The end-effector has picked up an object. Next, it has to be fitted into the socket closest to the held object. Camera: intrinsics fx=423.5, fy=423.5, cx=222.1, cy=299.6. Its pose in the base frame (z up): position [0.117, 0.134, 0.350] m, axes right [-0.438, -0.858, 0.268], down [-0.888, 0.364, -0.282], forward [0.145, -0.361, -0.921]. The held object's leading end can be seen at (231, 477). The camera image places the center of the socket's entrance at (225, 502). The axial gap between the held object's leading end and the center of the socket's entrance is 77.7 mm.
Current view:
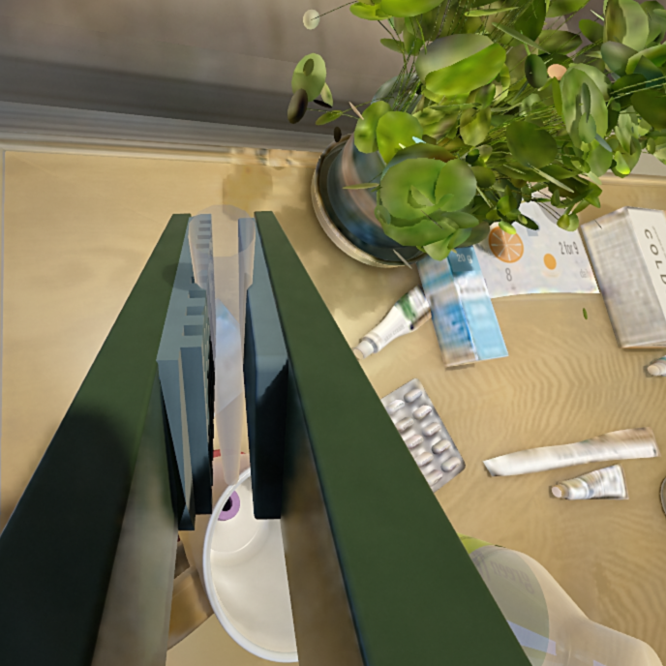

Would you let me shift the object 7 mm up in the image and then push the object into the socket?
Not yet. That move goes the wrong way. Swing the object's rear end 4 degrees right, pivoting on its leading end. Move the object 7 mm down in the image. Then guide it straight in.
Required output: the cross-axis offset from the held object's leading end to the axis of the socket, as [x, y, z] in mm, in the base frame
[-6.5, 3.0, 1.6]
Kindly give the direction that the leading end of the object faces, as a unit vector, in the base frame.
[-0.33, -0.15, -0.93]
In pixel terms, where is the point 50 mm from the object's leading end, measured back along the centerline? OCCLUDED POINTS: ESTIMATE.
(230, 459)
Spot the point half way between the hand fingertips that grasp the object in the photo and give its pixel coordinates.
(224, 273)
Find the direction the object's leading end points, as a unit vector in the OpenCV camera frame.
[0.02, 0.50, 0.86]
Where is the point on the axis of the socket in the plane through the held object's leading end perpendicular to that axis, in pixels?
(233, 494)
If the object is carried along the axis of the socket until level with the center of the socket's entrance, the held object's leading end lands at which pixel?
(224, 490)
